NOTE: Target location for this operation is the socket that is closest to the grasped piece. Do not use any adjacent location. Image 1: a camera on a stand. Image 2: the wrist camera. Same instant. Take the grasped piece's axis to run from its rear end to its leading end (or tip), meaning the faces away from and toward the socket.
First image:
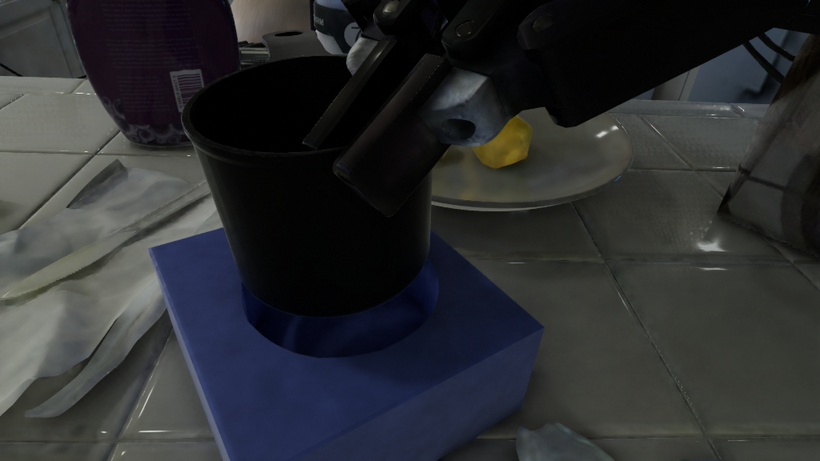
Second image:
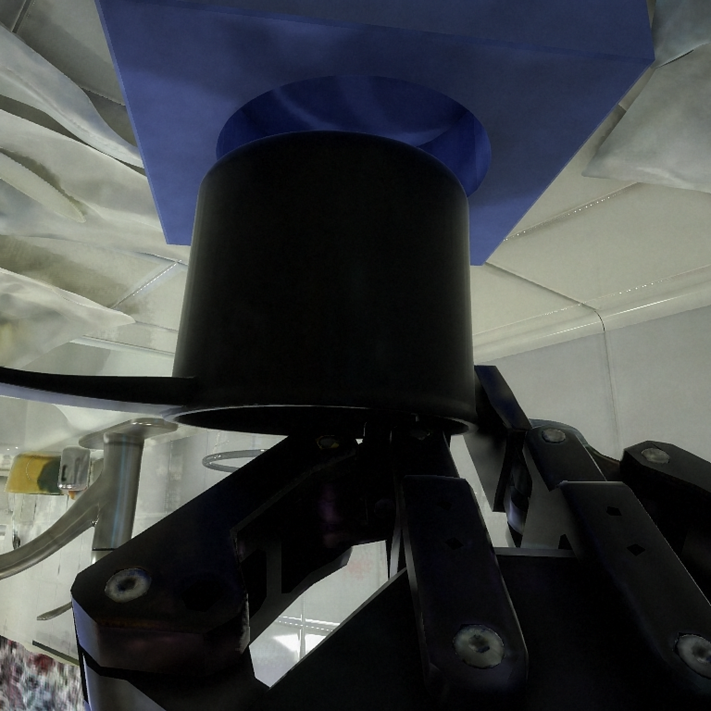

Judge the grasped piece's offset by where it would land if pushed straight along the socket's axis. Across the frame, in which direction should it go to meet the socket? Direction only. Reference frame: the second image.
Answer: right
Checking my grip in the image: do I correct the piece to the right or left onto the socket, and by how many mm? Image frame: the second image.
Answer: Right, 5.4 mm
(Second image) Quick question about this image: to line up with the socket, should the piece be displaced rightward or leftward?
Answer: It should be displaced rightward.
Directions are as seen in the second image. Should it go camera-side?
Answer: No.
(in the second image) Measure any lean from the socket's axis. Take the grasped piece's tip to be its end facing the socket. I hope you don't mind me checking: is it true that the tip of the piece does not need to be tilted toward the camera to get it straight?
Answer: Yes
